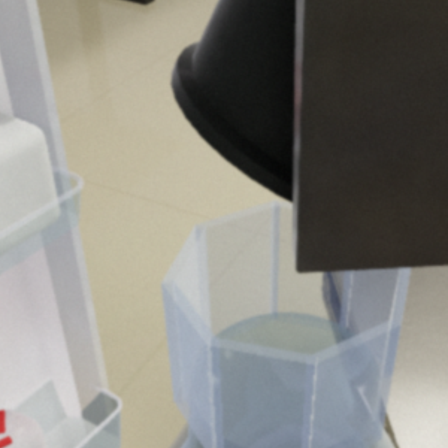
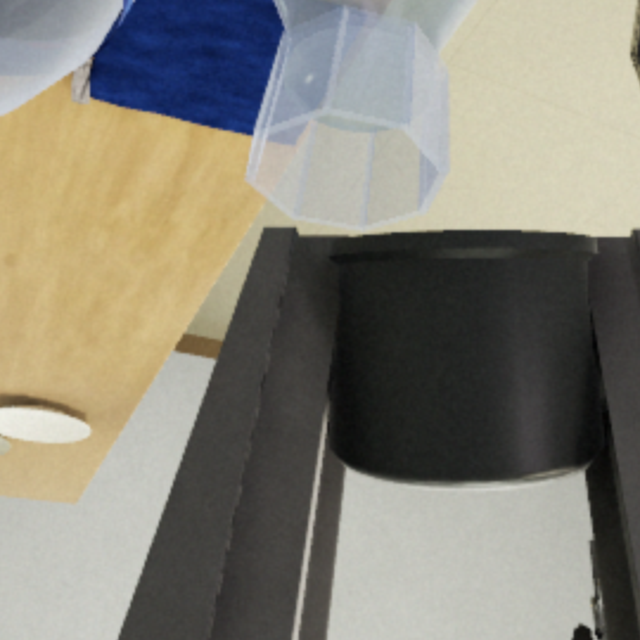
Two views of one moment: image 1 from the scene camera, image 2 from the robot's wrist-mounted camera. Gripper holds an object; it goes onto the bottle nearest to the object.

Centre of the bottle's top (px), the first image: (292, 271)
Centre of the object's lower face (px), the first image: (305, 135)
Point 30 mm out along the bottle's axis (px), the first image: (301, 41)
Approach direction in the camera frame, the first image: [-0.10, 0.78, 0.62]
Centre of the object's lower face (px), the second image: (461, 243)
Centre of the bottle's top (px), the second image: (345, 177)
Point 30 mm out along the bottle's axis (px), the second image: (317, 391)
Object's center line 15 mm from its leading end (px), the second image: (464, 360)
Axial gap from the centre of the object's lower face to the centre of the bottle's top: 9.5 mm
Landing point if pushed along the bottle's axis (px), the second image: (459, 187)
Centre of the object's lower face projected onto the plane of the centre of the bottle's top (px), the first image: (302, 193)
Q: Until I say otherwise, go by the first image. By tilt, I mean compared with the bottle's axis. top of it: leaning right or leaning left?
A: right
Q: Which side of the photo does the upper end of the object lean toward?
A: The right.
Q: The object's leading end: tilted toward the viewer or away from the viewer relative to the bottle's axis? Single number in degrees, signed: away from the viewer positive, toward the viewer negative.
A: -3
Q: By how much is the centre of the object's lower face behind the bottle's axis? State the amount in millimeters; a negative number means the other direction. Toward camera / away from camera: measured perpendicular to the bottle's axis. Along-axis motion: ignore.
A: +17.6
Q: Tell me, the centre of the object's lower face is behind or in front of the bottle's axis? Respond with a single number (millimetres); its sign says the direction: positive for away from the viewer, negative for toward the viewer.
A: +17.6
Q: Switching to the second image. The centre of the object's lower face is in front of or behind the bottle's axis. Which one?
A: Behind
